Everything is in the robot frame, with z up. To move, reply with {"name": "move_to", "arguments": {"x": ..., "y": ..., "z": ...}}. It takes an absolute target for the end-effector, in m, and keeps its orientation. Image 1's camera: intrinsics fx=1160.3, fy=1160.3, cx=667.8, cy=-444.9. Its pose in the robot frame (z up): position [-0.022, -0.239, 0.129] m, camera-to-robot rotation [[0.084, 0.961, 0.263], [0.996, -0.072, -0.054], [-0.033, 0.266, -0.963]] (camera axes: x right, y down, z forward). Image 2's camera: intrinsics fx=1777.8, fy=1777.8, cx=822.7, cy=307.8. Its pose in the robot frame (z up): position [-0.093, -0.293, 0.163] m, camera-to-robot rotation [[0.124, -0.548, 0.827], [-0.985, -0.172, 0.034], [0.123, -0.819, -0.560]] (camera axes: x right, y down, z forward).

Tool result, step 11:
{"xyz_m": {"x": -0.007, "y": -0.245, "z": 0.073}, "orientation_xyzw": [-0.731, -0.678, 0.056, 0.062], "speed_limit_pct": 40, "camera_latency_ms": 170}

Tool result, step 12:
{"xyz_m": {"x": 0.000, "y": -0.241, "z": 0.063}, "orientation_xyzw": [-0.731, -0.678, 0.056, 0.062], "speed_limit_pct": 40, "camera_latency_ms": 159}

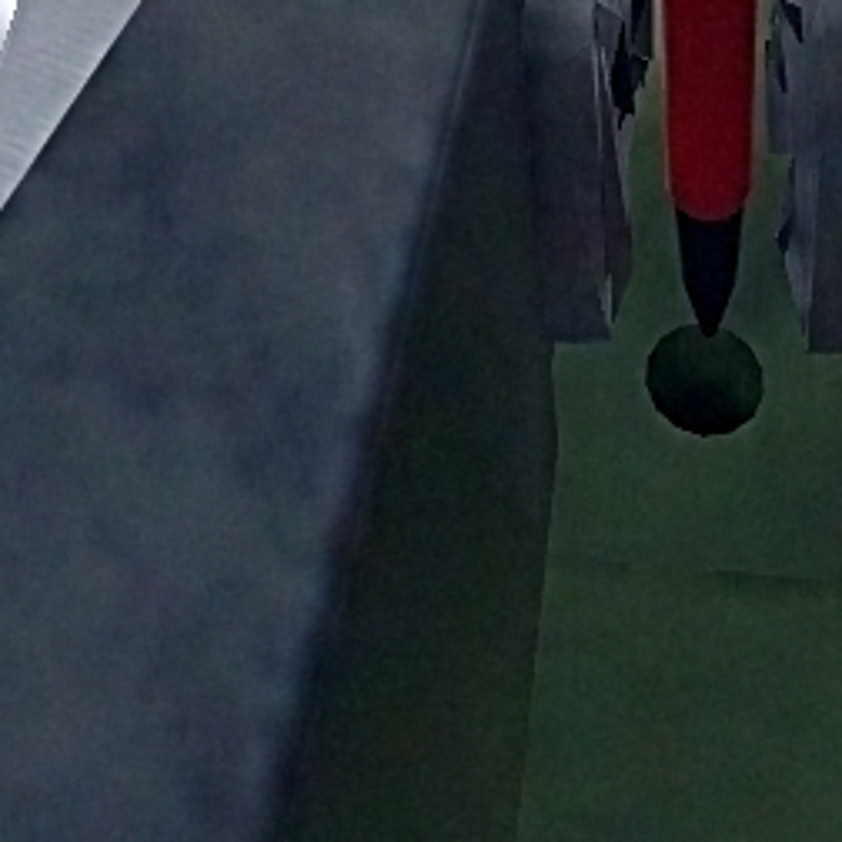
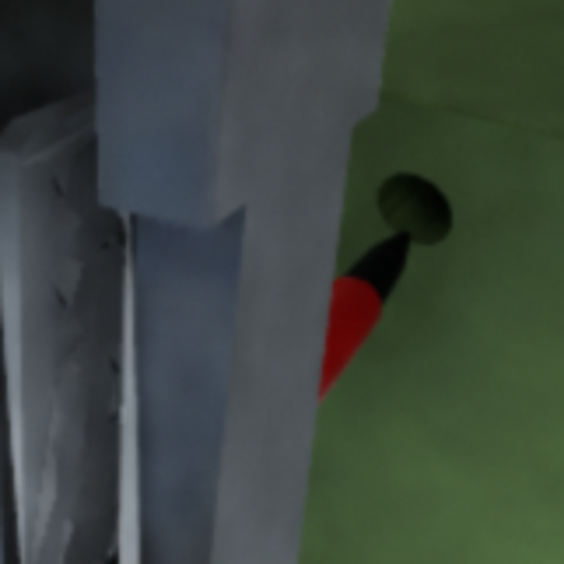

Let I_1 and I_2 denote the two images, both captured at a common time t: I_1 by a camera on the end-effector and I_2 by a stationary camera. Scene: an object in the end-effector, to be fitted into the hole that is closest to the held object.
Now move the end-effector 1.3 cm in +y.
{"name": "move_to", "arguments": {"x": 0.000, "y": -0.228, "z": 0.063}}

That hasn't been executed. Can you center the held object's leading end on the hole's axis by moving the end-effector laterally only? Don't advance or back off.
{"name": "move_to", "arguments": {"x": 0.000, "y": -0.241, "z": 0.065}}

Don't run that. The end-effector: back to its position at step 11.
{"name": "move_to", "arguments": {"x": -0.007, "y": -0.245, "z": 0.073}}
